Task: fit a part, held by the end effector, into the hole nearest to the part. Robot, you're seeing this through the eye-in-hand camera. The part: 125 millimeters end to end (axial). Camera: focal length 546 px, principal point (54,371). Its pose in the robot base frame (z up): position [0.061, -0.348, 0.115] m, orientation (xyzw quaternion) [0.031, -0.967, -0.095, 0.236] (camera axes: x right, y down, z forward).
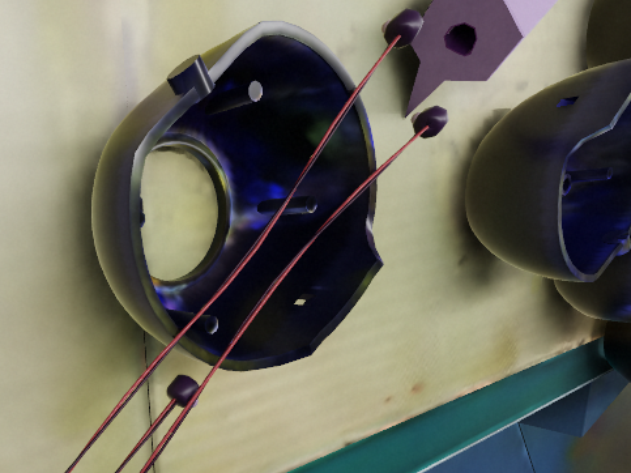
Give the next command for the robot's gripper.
Move the part 7 mm left and 5 mm farther from the camera. Then slide it straight in.
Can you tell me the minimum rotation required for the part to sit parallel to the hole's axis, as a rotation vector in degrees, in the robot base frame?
[0, 0, -1]
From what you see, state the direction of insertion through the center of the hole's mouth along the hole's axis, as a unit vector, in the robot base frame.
[-0.68, -0.73, 0.00]
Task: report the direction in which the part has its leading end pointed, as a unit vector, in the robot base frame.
[-0.67, -0.74, 0.00]
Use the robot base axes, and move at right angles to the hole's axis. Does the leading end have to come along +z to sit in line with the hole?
no
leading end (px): (191,382)
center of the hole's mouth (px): (461,38)
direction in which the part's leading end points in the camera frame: [0.67, -0.71, 0.18]
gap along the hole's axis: 122 mm
